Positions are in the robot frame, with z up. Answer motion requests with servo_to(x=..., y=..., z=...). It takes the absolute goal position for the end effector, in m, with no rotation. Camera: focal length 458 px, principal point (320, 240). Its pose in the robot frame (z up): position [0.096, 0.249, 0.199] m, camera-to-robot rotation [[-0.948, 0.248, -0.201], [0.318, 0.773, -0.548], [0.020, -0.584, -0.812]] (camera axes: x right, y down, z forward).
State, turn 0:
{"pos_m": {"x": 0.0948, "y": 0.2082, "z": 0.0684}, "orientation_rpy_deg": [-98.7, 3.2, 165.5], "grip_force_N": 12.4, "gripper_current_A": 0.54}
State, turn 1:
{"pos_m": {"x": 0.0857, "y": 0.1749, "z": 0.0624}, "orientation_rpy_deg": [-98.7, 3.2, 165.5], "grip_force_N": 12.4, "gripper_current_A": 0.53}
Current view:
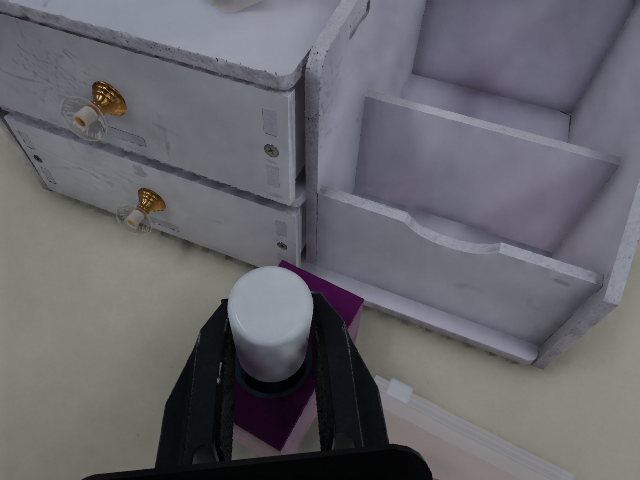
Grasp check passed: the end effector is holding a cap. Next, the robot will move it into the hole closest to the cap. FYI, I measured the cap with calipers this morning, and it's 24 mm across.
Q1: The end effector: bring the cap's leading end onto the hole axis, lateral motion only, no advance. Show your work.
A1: Now at {"x": 0.0857, "y": 0.1749, "z": 0.0624}
Move by {"x": 0.0005, "y": 0.0009, "z": 0.0000}
x: 0.0857 + 0.0005 = 0.0862
y: 0.1749 + 0.0009 = 0.1758
z: 0.0624 + 0.0000 = 0.0624
=> servo_to(x=0.0862, y=0.1758, z=0.0624)

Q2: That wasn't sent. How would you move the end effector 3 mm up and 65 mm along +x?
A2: servo_to(x=0.1507, y=0.1749, z=0.0654)

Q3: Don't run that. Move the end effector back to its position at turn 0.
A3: servo_to(x=0.0948, y=0.2082, z=0.0684)
